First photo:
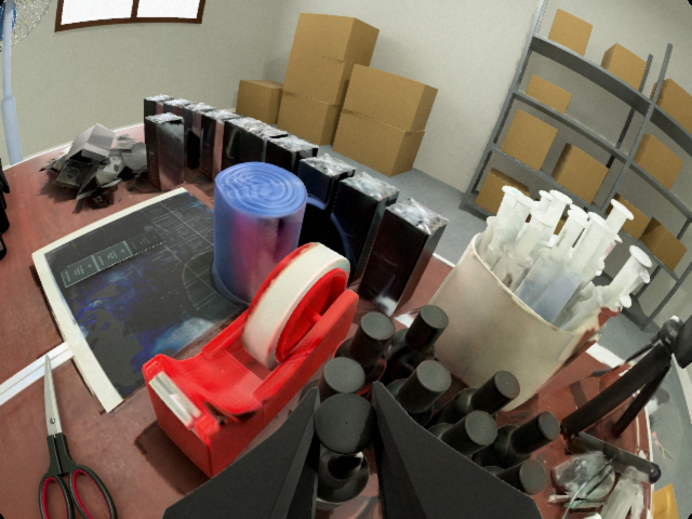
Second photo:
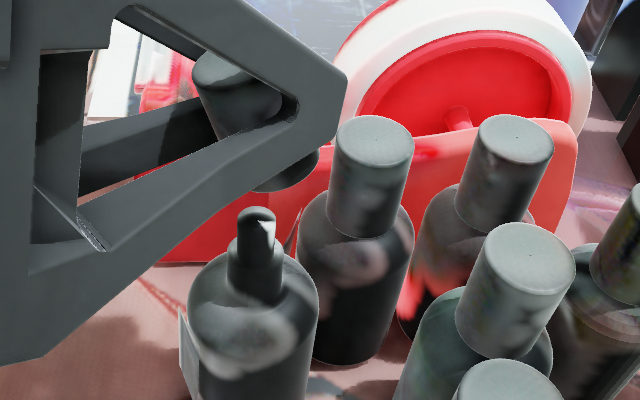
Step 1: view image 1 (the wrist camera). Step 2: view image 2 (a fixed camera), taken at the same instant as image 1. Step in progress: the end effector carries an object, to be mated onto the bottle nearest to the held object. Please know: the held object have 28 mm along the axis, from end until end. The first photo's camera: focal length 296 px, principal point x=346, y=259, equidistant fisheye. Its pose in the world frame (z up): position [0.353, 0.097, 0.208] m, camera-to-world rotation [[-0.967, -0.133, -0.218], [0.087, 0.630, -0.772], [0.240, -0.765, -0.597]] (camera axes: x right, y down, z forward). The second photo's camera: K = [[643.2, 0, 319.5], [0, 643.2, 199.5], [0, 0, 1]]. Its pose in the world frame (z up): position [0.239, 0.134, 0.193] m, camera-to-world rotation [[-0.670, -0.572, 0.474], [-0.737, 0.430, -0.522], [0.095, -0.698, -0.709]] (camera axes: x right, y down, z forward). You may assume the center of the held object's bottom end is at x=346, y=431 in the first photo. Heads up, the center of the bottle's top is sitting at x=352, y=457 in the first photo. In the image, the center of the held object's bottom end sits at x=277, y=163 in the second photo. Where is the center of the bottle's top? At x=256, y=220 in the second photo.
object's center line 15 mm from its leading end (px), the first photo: x=346, y=427
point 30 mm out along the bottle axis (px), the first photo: x=376, y=437
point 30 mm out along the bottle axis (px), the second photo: x=260, y=117
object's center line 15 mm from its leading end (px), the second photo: x=257, y=111
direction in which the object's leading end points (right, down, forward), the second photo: [0.23, 0.72, 0.65]
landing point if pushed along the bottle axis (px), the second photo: x=275, y=192
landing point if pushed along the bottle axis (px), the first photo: x=341, y=438
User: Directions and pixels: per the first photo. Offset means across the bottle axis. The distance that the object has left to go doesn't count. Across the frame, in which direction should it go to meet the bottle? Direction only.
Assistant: right
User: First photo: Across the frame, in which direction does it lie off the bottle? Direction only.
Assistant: left
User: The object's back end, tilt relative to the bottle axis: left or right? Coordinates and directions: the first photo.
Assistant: left
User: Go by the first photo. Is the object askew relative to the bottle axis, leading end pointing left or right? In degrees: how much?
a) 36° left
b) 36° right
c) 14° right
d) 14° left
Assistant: c
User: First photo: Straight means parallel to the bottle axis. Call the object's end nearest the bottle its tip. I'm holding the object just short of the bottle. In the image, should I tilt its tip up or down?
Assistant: Down
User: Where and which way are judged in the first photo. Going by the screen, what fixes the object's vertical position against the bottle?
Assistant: Bring it lower
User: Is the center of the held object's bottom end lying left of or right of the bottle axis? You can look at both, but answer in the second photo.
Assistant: right
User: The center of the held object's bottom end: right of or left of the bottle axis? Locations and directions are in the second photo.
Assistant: right
